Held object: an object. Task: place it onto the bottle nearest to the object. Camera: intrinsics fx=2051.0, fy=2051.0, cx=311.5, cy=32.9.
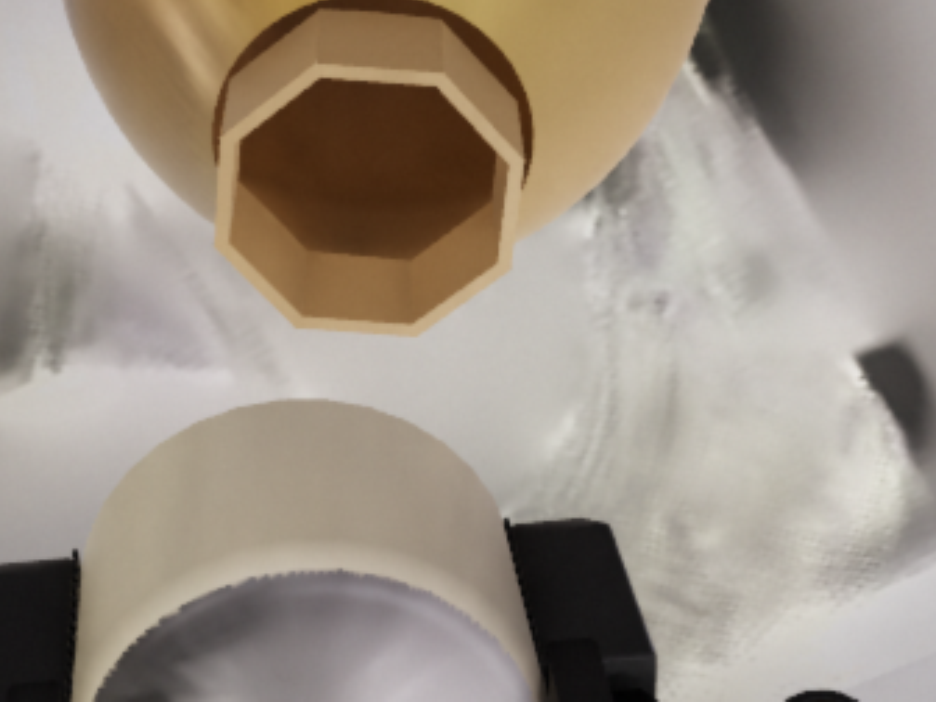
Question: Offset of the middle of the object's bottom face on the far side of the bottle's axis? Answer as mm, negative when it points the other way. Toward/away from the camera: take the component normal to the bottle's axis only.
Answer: 18.0
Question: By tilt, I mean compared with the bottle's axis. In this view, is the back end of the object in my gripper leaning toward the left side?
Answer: No
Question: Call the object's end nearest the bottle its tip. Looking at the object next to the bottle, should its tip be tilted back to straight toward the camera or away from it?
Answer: Its tip should be tilted back toward the camera.
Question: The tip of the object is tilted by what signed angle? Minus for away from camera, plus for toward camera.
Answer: -4°
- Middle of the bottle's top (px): [367, 204]
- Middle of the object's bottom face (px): [297, 581]
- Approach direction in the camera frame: [0.04, -0.41, 0.91]
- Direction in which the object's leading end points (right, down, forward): [-0.05, -0.34, 0.94]
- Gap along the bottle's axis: 34.2 mm
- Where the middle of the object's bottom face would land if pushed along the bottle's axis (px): [312, 359]
